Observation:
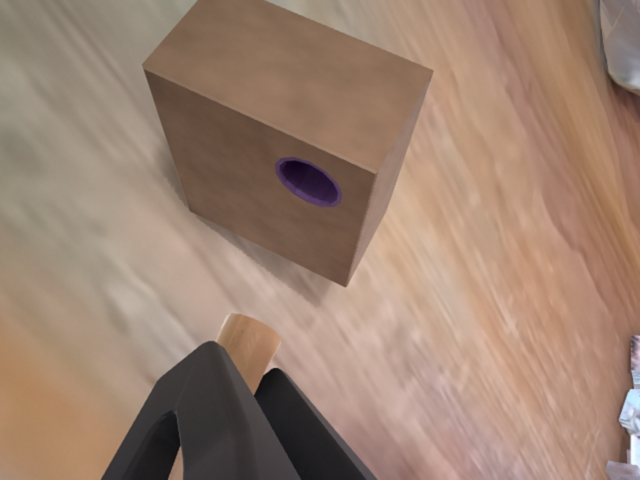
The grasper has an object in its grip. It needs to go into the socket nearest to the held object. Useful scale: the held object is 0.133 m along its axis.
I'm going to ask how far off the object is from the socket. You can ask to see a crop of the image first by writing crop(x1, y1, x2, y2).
crop(200, 110, 530, 440)
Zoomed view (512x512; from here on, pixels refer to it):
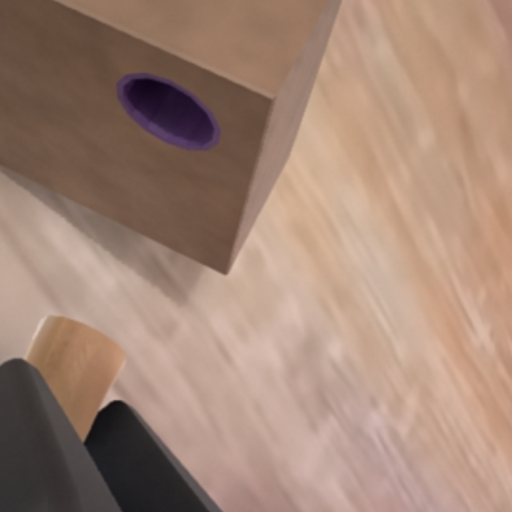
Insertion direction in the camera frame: [0.45, -0.79, 0.41]
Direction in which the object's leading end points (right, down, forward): [0.38, -0.79, 0.48]
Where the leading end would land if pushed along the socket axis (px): (204, 133)
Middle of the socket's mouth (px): (167, 113)
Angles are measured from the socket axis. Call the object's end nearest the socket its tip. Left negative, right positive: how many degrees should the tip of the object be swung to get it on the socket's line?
3°
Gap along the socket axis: 34.3 mm
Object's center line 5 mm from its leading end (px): (66, 375)
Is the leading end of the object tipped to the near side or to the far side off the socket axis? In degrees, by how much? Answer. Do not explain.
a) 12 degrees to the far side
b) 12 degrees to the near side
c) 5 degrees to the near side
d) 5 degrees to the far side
d
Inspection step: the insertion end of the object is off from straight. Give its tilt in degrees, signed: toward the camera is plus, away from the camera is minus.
-5°
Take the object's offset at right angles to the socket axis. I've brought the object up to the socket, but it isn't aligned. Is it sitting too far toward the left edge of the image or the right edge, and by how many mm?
The right edge, 5.9 mm
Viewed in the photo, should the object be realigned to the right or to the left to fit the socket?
Left
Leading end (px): (83, 340)
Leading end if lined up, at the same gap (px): (42, 317)
